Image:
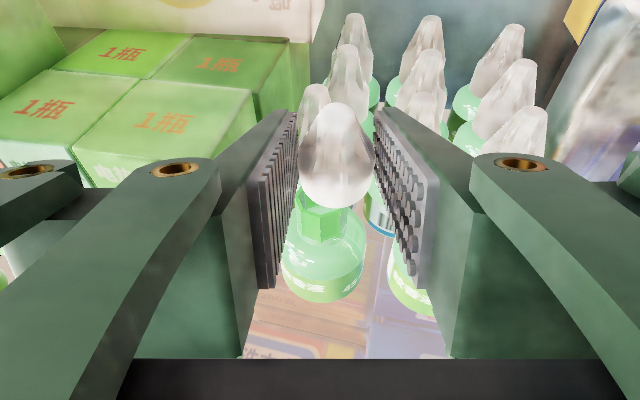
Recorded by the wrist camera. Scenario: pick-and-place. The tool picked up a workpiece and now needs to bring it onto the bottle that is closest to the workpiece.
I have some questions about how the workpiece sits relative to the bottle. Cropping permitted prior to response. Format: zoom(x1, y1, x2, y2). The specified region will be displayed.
zoom(240, 40, 500, 300)
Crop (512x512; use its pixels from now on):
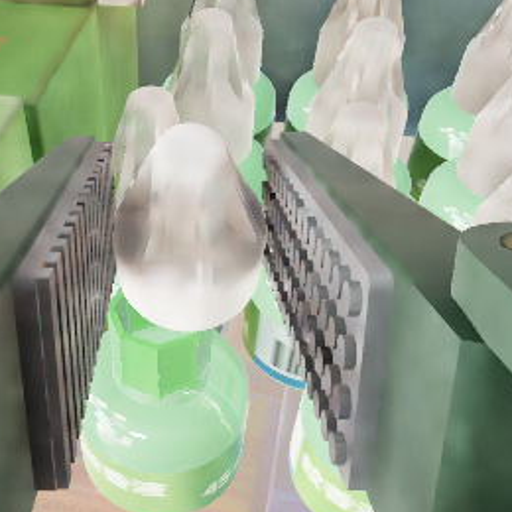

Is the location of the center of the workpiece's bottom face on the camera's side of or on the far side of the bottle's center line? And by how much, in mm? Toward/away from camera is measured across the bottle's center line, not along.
0.6 mm to the far side

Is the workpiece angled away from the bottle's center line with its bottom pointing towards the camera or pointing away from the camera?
away

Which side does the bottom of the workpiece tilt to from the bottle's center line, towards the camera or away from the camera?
away

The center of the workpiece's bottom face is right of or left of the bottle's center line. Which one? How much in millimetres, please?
5.4 mm right

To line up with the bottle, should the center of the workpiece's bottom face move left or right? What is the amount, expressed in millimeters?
5.4 mm left

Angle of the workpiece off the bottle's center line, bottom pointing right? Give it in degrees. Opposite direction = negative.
1

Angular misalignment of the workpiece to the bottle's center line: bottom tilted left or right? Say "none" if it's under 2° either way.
none

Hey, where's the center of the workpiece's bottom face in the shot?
x=188, y=264

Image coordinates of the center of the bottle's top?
x=160, y=308

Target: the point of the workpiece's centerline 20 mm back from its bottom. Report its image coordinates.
x=189, y=215

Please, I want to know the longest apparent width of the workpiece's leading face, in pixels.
142

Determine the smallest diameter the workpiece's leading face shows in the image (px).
131

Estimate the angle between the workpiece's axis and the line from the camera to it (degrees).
23

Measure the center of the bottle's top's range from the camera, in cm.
14.1 cm

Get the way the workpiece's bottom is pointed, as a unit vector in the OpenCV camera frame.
[0.04, 0.33, 0.94]

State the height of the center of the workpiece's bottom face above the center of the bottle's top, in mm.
11.9

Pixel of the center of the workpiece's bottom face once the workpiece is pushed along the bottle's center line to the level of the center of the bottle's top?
x=187, y=306

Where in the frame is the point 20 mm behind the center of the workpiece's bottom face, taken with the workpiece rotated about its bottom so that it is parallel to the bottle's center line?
x=190, y=178

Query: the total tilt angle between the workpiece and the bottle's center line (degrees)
23
